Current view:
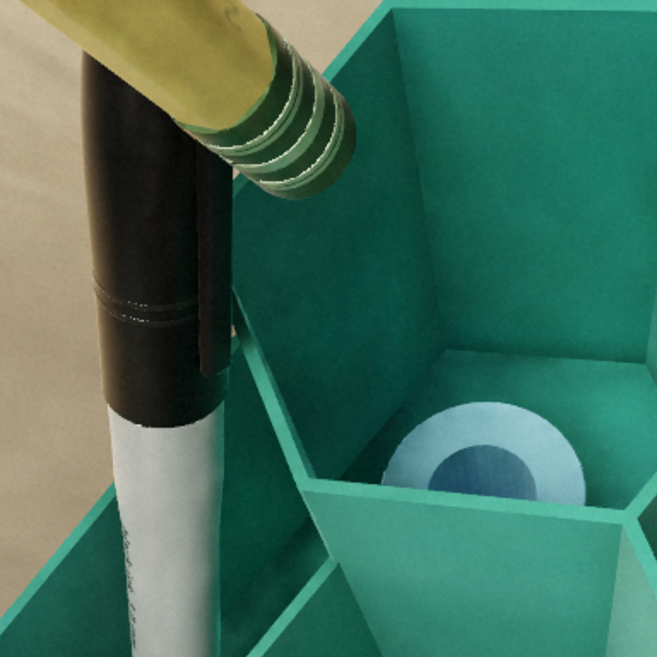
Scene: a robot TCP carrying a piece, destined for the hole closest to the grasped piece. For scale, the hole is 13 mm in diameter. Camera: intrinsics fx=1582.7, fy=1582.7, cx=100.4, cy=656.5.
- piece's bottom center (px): (304, 144)
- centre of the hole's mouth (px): (481, 495)
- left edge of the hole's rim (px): (427, 507)
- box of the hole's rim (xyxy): [426, 444, 536, 547]
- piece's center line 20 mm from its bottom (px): (180, 37)
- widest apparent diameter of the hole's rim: 110 px
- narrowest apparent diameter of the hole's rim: 101 px
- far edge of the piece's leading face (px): (291, 90)
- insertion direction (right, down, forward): [0.27, 0.22, 0.94]
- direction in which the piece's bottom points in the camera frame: [0.47, 0.02, 0.88]
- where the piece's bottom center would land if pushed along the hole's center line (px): (413, 535)
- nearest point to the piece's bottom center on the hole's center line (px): (424, 69)

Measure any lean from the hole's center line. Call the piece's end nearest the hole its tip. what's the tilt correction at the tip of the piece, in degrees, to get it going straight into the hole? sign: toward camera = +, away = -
+9°

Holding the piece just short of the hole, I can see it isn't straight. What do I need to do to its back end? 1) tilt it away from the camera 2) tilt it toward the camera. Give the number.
1

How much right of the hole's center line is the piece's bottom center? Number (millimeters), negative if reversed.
-9

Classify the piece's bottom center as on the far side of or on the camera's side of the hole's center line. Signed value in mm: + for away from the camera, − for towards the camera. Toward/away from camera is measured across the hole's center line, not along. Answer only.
-3

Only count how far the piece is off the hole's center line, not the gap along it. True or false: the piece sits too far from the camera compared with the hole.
False

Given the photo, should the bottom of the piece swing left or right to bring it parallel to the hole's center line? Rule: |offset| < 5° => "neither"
left
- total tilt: 17°
